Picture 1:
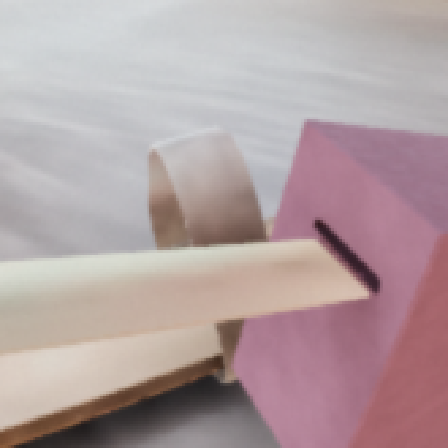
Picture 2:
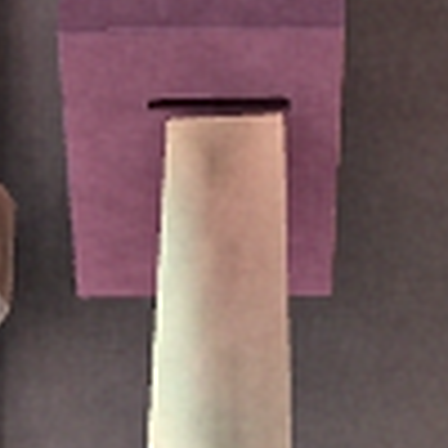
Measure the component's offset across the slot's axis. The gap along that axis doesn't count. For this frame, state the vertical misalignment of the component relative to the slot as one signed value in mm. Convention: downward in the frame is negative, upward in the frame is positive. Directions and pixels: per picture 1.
-2 mm

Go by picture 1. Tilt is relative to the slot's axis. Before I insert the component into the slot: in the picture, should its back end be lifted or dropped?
Lifted

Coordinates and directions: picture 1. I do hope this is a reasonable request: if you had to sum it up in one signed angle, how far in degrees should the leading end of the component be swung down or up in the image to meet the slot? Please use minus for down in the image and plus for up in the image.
-5°

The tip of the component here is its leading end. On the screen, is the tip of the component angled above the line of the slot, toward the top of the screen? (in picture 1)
Yes

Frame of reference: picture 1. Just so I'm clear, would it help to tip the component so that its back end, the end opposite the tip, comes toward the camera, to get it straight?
Yes
